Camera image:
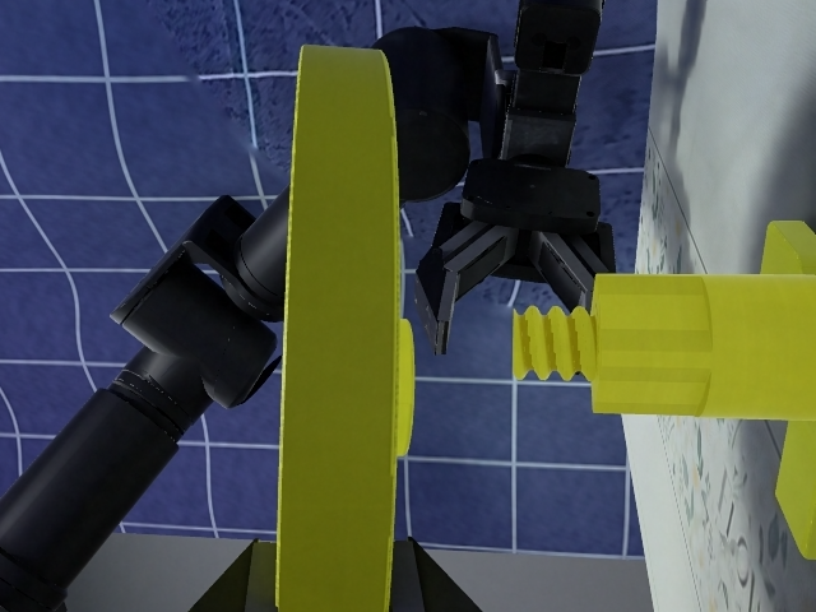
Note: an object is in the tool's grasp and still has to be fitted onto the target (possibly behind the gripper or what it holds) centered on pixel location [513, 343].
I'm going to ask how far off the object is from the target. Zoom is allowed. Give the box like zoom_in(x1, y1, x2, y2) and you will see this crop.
zoom_in(220, 240, 570, 590)
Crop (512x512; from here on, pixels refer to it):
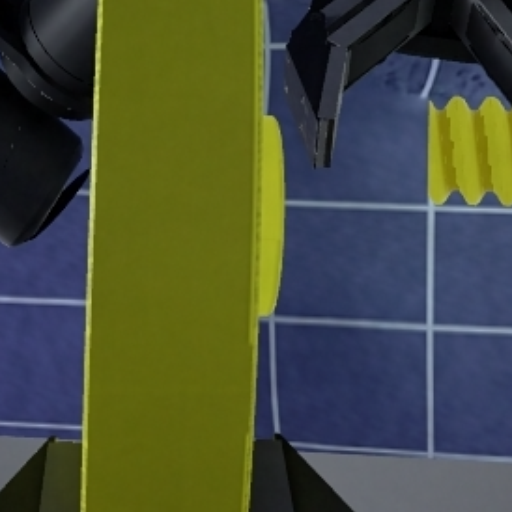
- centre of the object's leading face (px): (271, 214)
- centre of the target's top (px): (429, 150)
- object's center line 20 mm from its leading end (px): (175, 213)
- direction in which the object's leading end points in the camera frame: [0.99, 0.03, 0.12]
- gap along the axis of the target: 32.2 mm
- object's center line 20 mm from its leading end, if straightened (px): (177, 212)
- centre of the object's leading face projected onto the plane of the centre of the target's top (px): (428, 218)
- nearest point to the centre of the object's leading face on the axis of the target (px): (271, 148)

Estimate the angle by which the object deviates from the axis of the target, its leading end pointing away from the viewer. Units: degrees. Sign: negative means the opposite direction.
15

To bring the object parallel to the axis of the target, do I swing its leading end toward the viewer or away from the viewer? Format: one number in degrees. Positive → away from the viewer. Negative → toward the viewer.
-15
